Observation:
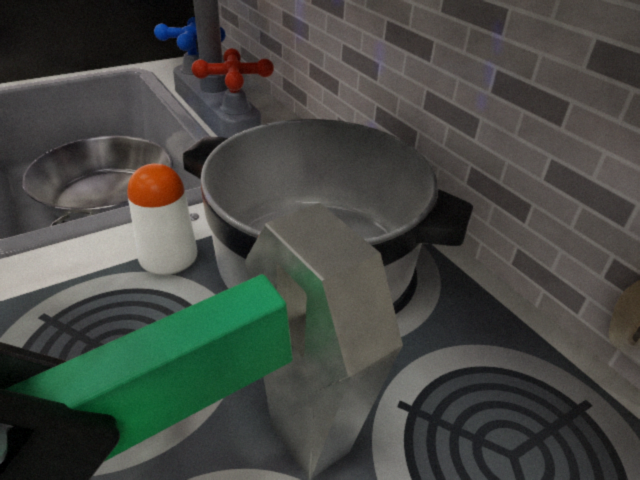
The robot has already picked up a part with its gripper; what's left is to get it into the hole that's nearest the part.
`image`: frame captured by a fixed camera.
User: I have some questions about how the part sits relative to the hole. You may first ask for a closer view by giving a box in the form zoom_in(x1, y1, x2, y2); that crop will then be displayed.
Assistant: zoom_in(20, 160, 340, 480)
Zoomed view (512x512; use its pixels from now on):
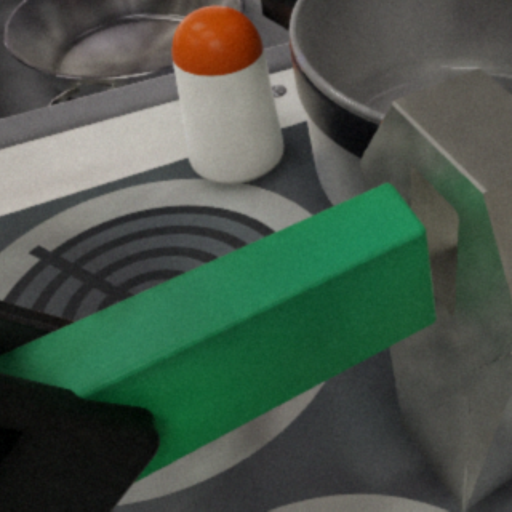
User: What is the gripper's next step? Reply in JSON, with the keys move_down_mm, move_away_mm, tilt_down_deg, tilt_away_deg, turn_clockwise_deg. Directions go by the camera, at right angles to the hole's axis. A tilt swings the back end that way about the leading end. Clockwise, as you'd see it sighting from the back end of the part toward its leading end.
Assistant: {"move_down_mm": -0.1, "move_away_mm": 0.1, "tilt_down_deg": 0, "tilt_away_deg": -7, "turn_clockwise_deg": 0}
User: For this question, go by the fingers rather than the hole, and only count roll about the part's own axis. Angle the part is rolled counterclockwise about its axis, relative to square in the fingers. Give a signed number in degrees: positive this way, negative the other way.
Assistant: -9
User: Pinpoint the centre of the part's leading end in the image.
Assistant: [415, 252]
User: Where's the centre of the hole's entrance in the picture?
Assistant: [433, 243]
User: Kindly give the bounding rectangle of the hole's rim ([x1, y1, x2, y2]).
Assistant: [410, 163, 458, 319]
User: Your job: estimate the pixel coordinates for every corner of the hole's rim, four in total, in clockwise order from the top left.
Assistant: [410, 163], [458, 213], [454, 319], [411, 268]
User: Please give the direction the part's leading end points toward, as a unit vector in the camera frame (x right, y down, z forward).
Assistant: [0.85, -0.37, 0.37]
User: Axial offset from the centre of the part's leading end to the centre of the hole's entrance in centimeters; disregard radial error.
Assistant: 0.41 cm
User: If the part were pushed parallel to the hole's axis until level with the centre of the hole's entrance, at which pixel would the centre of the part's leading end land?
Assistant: [433, 243]
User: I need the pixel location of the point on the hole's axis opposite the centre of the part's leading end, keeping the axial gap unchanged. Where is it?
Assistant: [415, 252]
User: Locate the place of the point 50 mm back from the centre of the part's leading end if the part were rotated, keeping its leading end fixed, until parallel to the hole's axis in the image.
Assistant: [153, 381]
